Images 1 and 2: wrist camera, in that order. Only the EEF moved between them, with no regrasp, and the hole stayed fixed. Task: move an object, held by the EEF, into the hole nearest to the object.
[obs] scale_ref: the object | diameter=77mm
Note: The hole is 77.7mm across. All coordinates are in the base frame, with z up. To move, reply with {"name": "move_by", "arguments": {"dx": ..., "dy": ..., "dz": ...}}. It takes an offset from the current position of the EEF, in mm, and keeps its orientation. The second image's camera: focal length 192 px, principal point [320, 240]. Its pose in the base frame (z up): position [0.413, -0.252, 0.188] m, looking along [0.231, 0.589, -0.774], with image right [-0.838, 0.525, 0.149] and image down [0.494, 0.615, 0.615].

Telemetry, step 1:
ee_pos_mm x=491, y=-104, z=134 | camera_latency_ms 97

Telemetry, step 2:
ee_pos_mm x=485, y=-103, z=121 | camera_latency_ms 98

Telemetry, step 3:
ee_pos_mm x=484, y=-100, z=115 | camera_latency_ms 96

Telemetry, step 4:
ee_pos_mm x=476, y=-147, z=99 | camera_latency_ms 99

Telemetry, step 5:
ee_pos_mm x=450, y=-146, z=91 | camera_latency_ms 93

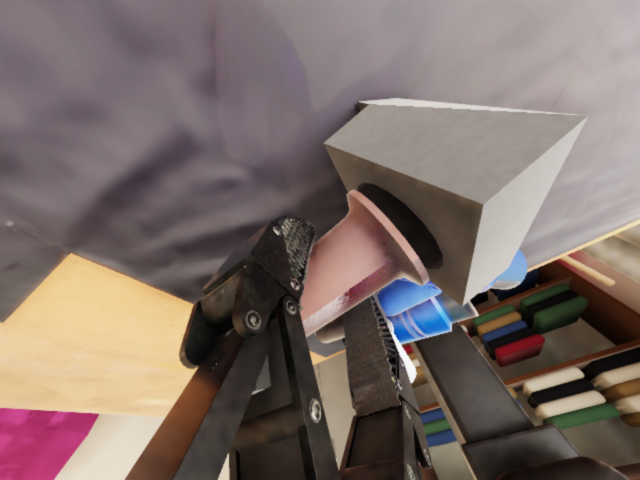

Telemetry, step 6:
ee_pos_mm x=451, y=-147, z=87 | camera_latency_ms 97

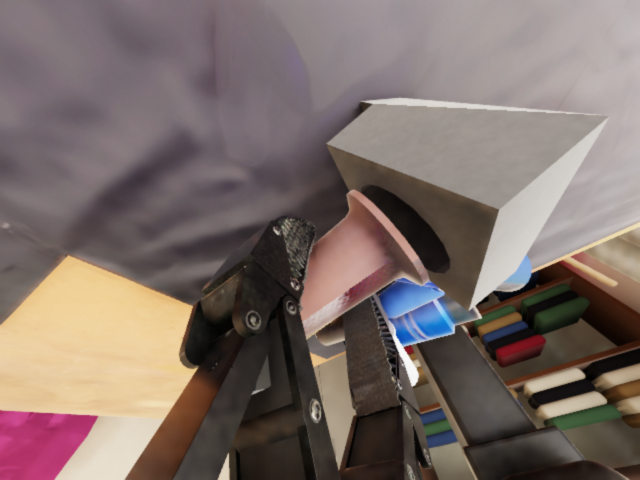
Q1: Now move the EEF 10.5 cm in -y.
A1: {"name": "move_by", "arguments": {"dx": 0, "dy": -105, "dz": 0}}
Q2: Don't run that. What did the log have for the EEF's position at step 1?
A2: x=491, y=-104, z=134
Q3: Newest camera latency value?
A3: 97 ms
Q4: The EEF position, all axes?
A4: x=451, y=-147, z=87
